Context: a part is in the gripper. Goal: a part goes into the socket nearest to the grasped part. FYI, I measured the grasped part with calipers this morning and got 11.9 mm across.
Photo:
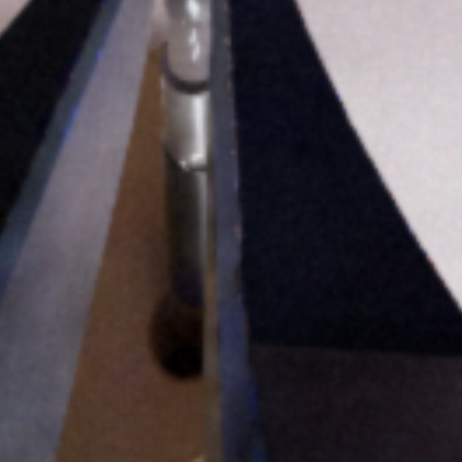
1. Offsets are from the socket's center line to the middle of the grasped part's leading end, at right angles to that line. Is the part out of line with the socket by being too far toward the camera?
No

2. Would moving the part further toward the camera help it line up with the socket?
Yes

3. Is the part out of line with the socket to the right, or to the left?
right

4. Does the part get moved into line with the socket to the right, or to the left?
left
